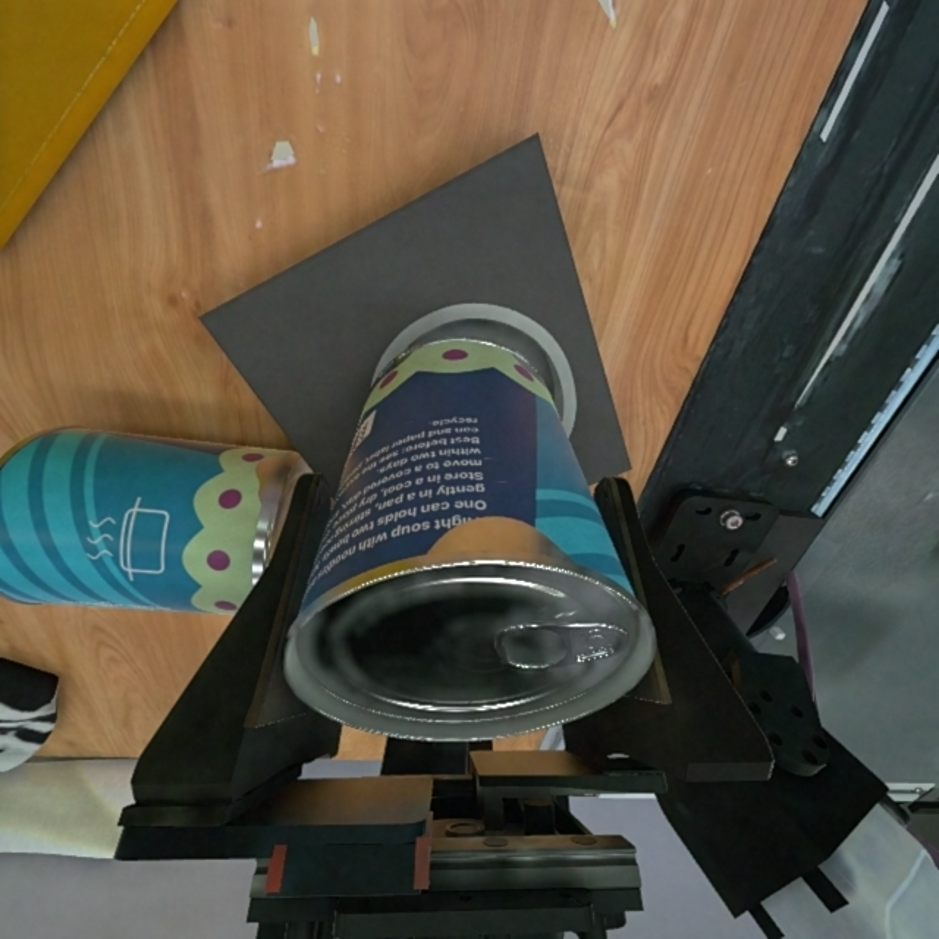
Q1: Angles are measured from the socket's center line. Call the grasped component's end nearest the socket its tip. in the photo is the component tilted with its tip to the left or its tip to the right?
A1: right
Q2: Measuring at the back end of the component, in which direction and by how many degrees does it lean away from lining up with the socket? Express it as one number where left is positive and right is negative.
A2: +2°
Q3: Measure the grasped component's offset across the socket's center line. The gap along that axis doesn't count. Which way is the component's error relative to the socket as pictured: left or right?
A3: Left
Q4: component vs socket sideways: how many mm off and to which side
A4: 7.2 mm, left
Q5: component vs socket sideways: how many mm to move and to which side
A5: 7.2 mm, right
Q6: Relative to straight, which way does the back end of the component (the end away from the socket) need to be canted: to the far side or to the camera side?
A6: Camera side
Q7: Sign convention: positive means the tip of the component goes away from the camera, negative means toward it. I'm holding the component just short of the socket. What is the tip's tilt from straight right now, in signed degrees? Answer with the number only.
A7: -10
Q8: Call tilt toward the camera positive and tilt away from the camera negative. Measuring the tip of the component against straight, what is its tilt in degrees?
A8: +10°
